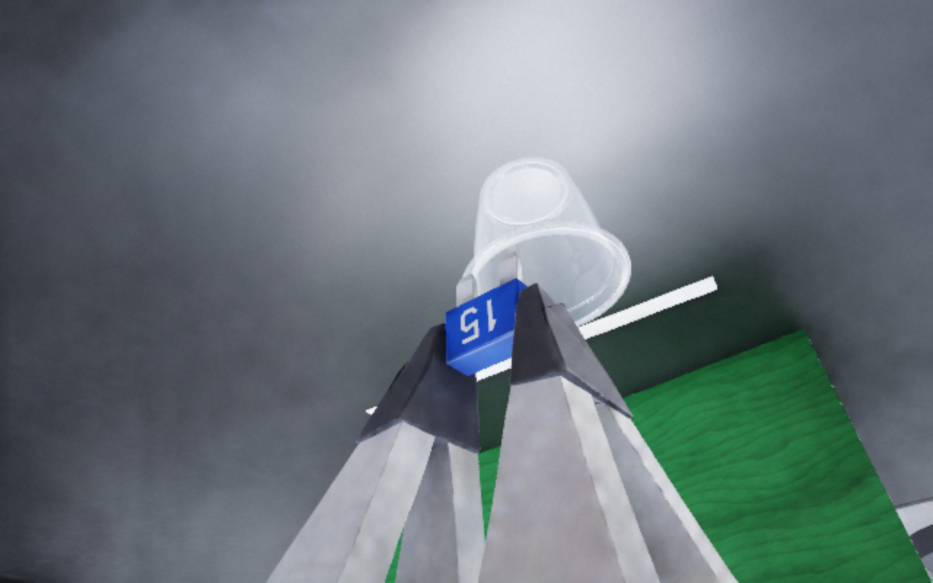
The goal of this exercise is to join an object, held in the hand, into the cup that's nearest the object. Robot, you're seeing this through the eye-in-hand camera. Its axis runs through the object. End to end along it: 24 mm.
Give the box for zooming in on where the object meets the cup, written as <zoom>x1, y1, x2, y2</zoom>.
<zoom>250, 0, 810, 560</zoom>
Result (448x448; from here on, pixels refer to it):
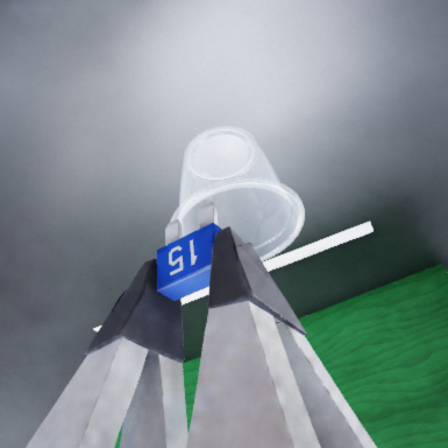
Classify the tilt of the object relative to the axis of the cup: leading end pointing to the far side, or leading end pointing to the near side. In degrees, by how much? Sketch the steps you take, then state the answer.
If it were straight, the object would be seen about 49° from end-on
It's seen about 51° from end-on
Its back end leans 51 - 49 = 2° to the far side, so its leading end points to the near side
=> Near side, 2 degrees
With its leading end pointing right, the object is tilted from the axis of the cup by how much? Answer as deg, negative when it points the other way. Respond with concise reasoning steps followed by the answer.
Leading end at (189, 212)
20 mm back along its center line: (193, 272)
If it were straight, that would be at (198, 270)
The difference has a component of 4.9 px left
At about 3.83 px/mm, that's 4.9 / 3.83 = 1.3 mm
Its back end leans asin(1.3 / 20) = 4° that way, so its leading end points right
=> 4
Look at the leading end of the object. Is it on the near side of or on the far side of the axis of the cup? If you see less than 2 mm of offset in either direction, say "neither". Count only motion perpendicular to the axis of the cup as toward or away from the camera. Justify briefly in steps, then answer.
Leading end at (189, 212), cup at (237, 229)
Gap along the axis ≈ 6.6 mm
Pushed straight in, it lands at (187, 195)
Its miss has a component of 42.6 px to the near side
Scale that way ≈ 2.13 px/mm
Offset = 42.6 / 2.13 = 20.0 mm
=> Near side
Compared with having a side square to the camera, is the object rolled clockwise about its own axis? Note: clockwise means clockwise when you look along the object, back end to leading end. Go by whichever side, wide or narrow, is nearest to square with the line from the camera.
No
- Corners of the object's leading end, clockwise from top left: (166, 222), (211, 199), (214, 201), (169, 225)
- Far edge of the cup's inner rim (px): (241, 262)
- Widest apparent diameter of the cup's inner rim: 118 px
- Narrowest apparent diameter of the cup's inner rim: 73 px
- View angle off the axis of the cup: 52 degrees
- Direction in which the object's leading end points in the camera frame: [-0.03, -0.80, 0.60]
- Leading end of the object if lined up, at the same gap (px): (240, 246)
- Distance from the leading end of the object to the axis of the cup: 23.9 mm
